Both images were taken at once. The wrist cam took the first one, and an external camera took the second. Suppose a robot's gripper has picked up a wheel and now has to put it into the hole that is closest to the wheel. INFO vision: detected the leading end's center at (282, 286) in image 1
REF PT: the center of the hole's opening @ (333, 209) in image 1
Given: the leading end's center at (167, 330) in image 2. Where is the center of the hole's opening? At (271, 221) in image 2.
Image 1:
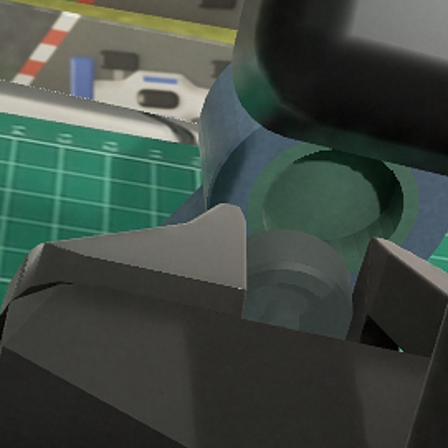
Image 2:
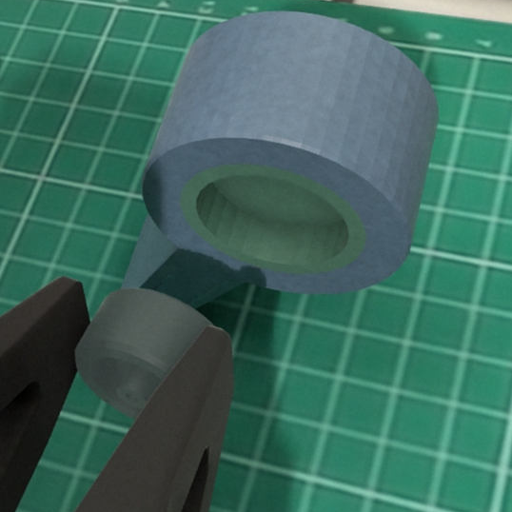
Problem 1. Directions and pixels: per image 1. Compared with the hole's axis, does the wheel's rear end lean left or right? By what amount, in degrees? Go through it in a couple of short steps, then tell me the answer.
Leading end at (282, 286)
10 mm back along its center line: (281, 322)
If it were straight, that would be at (289, 328)
The difference has a component of 6.4 px left
At about 6.83 px/mm, that's 6.4 / 6.83 = 0.9 mm
Its rear end leans asin(0.9 / 10) = 5° that way, so its leading end points right
Answer: 5 degrees left
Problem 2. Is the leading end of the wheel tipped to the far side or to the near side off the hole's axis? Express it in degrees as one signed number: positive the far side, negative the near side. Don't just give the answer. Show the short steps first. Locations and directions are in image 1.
If it were straight, the wheel would be seen about 39° from end-on
It's seen about 32° from end-on
Its rear end leans 39 - 32 = 7° to the near side, so its leading end points to the far side
Answer: 7
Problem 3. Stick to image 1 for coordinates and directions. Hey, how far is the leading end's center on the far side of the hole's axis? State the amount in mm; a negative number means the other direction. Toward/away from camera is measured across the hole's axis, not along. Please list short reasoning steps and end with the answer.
Image 1: leading end at (282, 286), hole at (333, 209)
Image 2: leading end at (167, 330), hole at (271, 221)
Let g be the gap along the axis, d the offset away from image 1's camera, and s the offset to the right in image 1
s ≈ -10.4 mm
In image 1 it looks 9.8 mm out along the axis: 0.59 g + 0.81 d + 0.03 s = 9.8
In image 2 it looks 19.8 mm out along the axis: 0.85 g + 0.43 d - 0.31 s = 19.8
Solving: g = 20.9 mm, d = -2.7 mm
Answer: -2.7
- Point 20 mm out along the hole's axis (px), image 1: (350, 282)
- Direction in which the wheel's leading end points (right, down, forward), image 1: [-0.09, -0.51, 0.85]
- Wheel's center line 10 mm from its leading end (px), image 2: (139, 384)
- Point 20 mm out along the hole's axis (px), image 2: (238, 333)
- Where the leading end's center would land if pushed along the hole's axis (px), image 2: (205, 216)
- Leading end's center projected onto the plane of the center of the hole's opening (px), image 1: (269, 207)
